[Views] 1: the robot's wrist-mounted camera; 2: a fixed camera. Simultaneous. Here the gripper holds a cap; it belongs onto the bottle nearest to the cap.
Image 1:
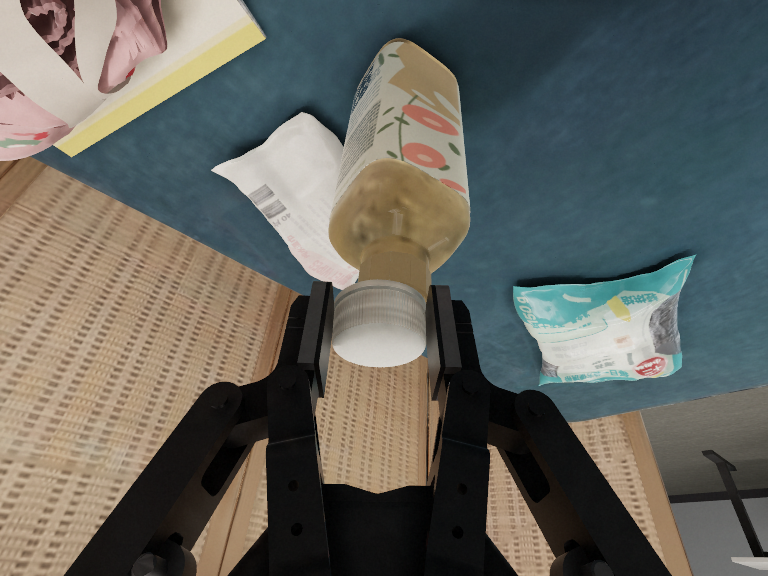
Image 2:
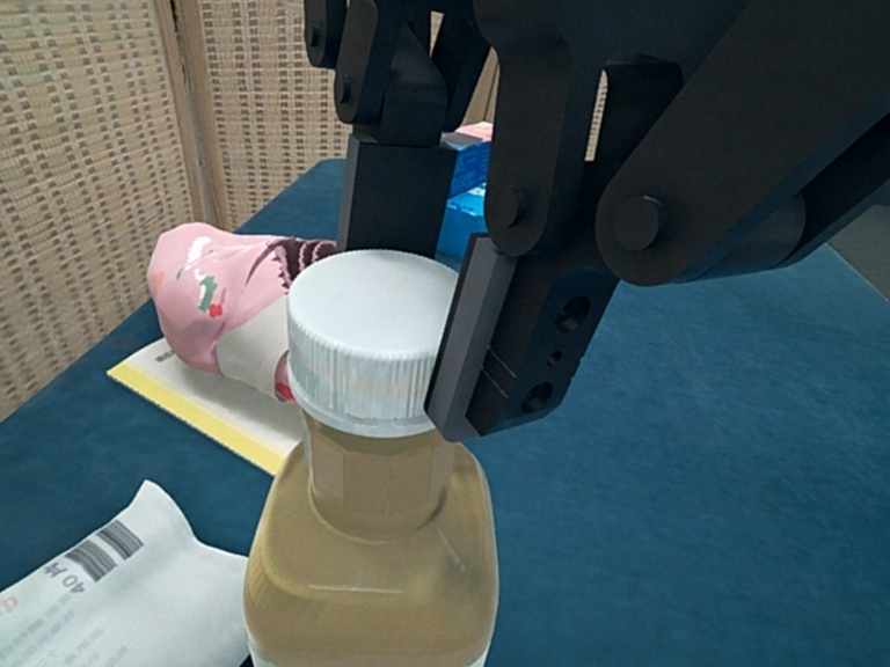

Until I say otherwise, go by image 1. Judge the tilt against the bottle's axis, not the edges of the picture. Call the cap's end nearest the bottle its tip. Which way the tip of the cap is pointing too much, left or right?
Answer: It points too much to the left.
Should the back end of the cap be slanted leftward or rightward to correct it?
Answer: It should be slanted leftward.
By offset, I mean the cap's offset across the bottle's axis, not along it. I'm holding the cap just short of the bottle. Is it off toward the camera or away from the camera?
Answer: It's off toward the camera.
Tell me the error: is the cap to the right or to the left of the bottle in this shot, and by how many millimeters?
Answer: To the left, 5.3 millimeters
